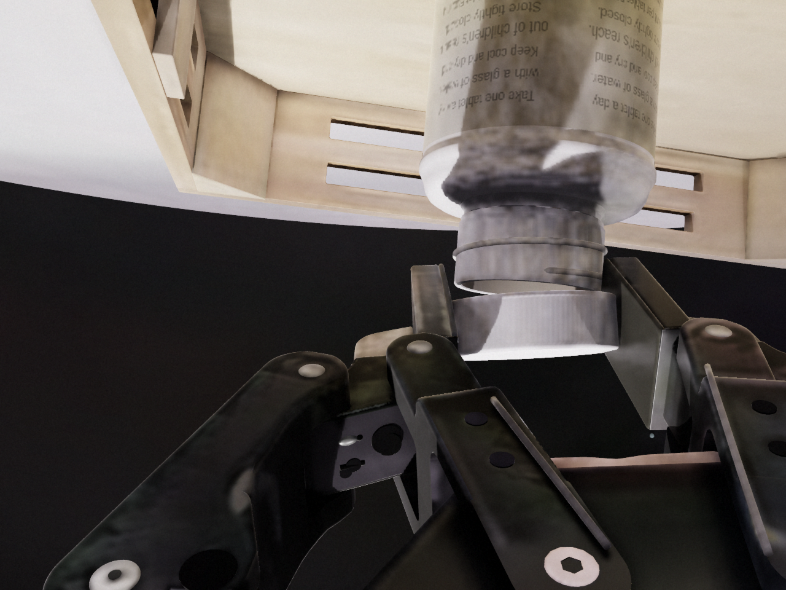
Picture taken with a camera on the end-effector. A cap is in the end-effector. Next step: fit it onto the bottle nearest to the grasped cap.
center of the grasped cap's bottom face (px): (524, 303)
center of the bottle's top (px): (526, 290)
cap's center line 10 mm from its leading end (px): (527, 348)
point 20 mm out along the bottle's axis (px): (520, 373)
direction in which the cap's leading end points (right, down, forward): [-0.04, -0.99, 0.14]
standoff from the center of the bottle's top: 5 mm
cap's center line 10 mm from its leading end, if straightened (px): (521, 348)
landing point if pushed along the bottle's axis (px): (525, 282)
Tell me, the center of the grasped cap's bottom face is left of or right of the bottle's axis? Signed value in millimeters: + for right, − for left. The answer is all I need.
0
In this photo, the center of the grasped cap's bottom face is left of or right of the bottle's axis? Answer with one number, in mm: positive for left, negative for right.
0
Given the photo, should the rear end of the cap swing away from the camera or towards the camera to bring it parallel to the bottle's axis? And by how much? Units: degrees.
away, 1°
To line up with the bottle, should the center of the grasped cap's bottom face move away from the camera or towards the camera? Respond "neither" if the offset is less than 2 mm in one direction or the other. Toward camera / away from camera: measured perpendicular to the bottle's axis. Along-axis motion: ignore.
away
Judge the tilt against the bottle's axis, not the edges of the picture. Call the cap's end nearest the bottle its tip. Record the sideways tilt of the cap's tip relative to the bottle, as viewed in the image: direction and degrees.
Left, 8°
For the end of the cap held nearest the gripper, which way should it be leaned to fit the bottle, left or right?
left
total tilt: 8°
